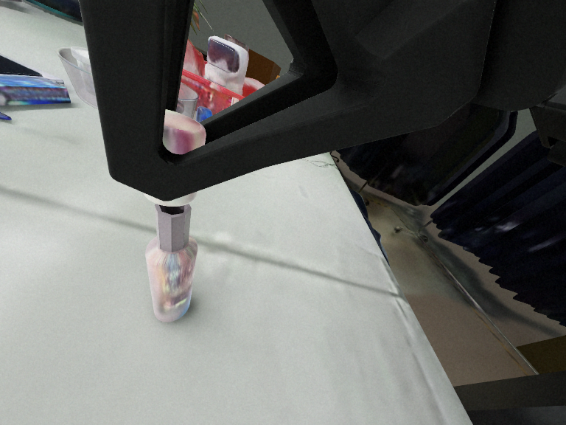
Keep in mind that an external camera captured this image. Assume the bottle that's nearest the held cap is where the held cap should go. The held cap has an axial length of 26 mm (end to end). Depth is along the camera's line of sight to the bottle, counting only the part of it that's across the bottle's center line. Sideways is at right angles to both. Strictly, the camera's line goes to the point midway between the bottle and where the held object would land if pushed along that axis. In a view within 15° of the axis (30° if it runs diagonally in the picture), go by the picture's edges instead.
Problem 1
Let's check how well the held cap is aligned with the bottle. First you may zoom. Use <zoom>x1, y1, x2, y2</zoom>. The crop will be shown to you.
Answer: <zoom>50, 90, 210, 250</zoom>
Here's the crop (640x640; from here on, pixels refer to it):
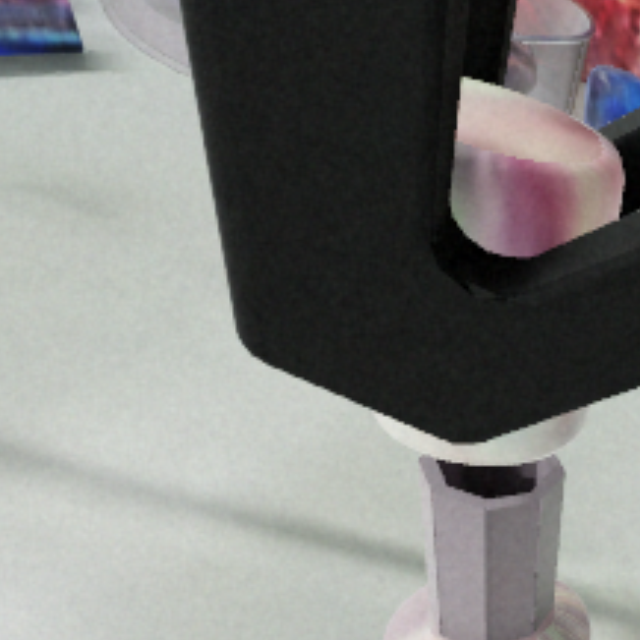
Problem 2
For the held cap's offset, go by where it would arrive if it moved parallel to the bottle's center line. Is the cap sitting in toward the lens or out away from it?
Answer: in
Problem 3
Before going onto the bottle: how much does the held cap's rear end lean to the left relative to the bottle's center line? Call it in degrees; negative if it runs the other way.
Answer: -2
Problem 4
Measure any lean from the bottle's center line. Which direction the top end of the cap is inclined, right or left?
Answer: It is inclined to the right.
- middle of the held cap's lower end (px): (485, 410)
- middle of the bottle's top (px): (495, 466)
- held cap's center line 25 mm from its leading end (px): (497, 130)
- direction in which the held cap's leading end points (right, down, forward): [-0.40, 0.73, 0.56]
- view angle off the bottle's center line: 48 deg
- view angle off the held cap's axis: 52 deg
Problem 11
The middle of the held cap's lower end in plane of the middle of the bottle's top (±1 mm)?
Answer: no
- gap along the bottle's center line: 10 mm
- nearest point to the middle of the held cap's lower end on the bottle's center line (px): (495, 391)
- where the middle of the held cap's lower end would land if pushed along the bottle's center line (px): (485, 485)
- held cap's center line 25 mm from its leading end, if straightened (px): (484, 128)
